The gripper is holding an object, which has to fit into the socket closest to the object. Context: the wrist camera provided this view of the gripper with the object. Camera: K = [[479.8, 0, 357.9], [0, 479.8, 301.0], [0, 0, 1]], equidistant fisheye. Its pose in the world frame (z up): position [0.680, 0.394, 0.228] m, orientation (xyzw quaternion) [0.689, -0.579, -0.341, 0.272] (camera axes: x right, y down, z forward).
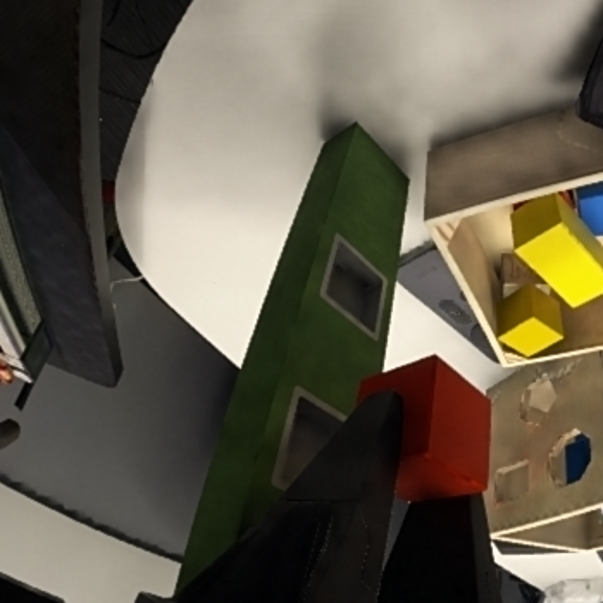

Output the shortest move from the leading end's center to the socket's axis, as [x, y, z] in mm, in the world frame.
[-1.0, -1.0, -0.9]
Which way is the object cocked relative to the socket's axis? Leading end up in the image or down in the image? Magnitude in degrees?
2° down
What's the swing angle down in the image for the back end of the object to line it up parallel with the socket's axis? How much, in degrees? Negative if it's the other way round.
+2
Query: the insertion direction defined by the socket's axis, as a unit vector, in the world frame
[-0.73, 0.69, 0.00]
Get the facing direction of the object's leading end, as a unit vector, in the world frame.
[-0.76, 0.65, 0.01]
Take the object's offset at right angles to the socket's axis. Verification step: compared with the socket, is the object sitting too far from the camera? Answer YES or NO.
NO
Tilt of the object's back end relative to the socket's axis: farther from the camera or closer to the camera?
closer
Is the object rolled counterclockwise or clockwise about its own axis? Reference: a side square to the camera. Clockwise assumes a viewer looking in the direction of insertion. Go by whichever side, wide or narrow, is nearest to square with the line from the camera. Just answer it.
clockwise
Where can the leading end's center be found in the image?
(384, 442)
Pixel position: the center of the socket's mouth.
(322, 453)
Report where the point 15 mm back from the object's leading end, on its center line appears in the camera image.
(426, 433)
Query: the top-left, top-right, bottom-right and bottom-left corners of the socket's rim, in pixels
(299, 394), (358, 430), (344, 508), (278, 479)
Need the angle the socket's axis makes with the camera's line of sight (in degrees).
45
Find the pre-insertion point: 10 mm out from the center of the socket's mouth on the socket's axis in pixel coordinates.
(344, 449)
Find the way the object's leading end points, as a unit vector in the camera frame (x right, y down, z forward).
[-0.71, 0.35, 0.61]
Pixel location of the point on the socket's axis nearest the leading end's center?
(387, 441)
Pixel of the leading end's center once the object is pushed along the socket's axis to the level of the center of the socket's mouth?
(318, 454)
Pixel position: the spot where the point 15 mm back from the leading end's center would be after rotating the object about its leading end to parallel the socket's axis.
(427, 434)
